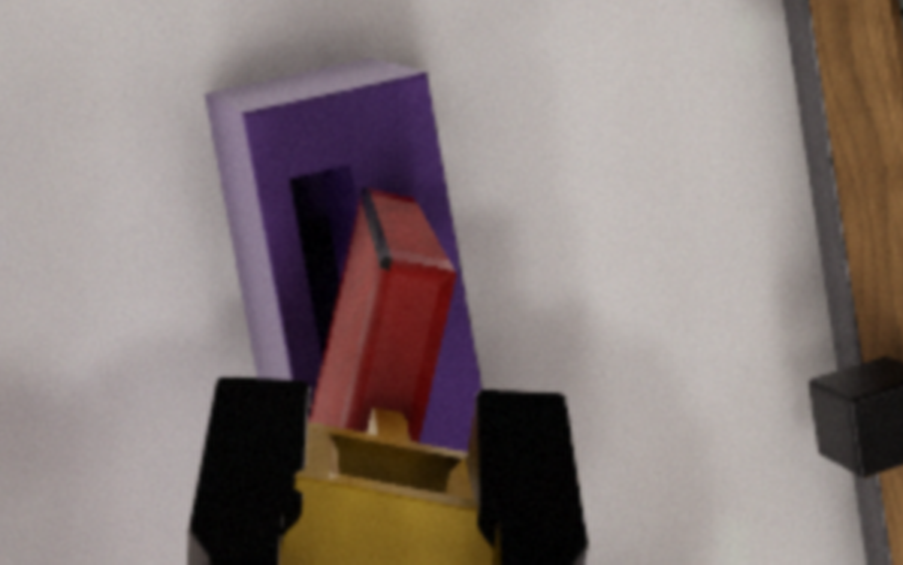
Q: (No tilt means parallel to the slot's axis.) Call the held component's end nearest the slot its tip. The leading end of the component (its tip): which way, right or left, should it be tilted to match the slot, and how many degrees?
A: Left, 13°

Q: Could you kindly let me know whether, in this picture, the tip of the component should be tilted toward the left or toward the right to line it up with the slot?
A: The tip should be tilted toward the left.

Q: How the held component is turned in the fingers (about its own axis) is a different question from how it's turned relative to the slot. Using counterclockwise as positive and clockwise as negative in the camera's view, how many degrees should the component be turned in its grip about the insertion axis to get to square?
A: +8°

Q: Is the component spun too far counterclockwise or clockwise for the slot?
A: Clockwise

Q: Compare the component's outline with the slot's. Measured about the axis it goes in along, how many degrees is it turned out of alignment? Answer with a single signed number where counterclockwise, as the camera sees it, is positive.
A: -24 degrees

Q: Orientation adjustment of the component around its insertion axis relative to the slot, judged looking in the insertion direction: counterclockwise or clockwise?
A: counterclockwise

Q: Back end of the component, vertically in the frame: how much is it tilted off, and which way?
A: 2°, up

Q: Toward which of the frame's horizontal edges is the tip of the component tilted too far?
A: Toward the bottom edge

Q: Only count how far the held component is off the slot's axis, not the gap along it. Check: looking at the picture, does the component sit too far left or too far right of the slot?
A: Too far right

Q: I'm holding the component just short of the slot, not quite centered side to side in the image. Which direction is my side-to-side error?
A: Rightward.

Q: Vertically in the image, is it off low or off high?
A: Low

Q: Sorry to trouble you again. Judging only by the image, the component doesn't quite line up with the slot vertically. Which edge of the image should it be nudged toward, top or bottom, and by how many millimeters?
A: Top, 2.2 mm
